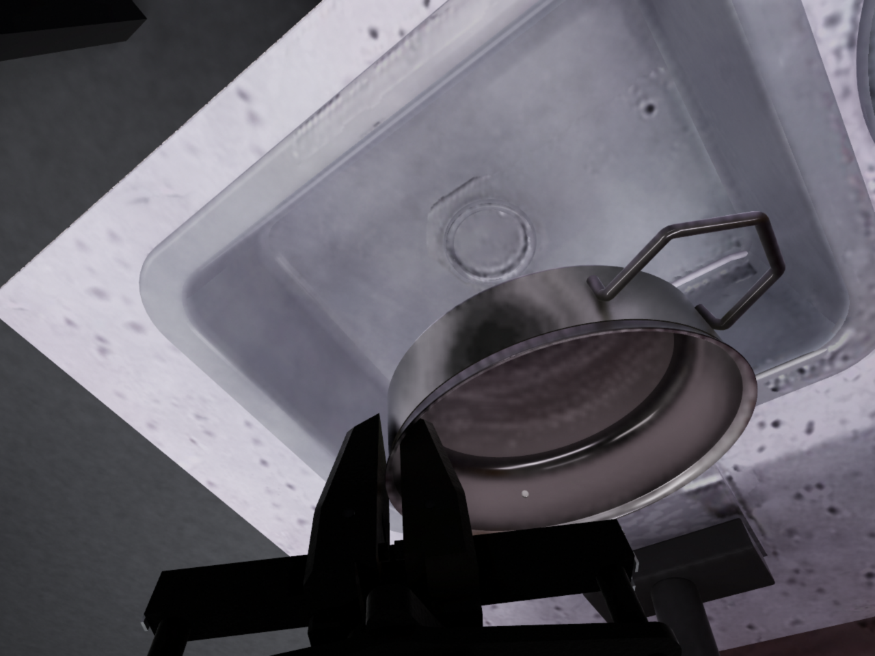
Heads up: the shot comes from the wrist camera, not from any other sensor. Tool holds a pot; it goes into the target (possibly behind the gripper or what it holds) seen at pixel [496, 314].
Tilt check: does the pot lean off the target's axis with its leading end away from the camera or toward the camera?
Toward

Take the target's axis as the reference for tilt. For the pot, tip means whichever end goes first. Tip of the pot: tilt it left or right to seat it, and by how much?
Right by 12°

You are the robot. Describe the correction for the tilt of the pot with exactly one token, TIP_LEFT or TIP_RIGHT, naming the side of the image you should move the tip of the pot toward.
TIP_RIGHT
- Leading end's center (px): (540, 381)
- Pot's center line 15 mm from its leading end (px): (555, 421)
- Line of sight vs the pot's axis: 54 deg
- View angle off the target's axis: 31 deg
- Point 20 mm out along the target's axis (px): (496, 344)

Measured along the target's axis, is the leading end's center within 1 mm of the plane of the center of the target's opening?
No
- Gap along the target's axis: 43.7 mm
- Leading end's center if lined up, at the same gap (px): (496, 386)
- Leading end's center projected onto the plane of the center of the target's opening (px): (532, 309)
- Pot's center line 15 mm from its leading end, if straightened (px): (544, 413)
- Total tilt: 19 deg
